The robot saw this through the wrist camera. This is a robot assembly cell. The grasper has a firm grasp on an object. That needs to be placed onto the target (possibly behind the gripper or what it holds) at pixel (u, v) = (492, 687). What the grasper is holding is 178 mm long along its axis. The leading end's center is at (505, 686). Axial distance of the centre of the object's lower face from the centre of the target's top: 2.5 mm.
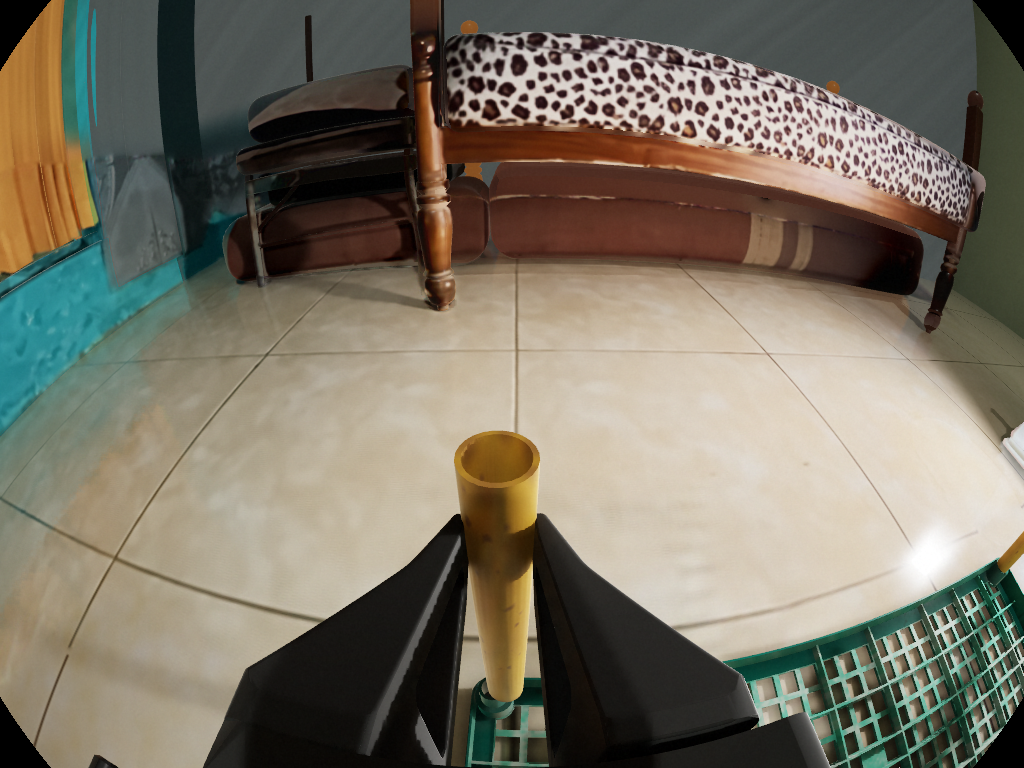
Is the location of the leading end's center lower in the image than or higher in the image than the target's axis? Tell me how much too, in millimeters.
0 mm

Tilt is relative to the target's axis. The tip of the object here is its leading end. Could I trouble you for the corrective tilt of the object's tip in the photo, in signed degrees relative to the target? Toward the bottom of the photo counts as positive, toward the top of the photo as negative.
-1.8°

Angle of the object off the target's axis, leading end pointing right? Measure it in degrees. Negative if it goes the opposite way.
-0.8

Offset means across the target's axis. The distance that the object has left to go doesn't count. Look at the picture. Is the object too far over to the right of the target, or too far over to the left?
right

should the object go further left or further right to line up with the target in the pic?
further left

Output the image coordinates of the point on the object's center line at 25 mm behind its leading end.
(504, 673)

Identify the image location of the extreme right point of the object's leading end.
(523, 686)

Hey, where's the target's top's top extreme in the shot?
(492, 675)

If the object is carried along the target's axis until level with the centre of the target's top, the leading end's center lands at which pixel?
(505, 687)

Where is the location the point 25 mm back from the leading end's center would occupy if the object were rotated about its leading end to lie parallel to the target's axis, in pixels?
(504, 675)

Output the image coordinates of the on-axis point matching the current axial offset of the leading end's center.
(491, 686)
